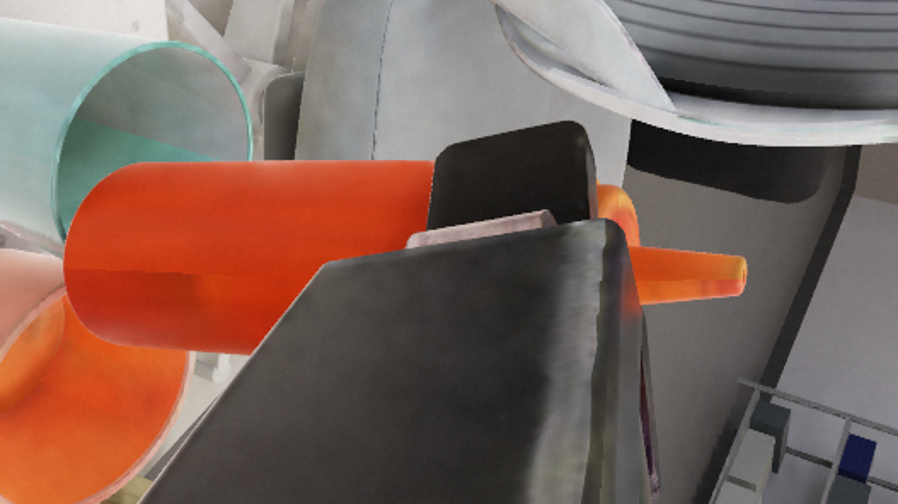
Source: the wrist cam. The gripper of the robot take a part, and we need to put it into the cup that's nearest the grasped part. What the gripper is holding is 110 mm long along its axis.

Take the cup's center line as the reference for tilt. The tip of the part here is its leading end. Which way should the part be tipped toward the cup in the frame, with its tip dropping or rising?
rising

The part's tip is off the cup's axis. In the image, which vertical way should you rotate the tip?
Up

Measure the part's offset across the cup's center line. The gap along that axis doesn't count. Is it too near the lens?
Yes

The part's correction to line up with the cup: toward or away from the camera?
Away

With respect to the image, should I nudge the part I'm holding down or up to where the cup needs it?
up
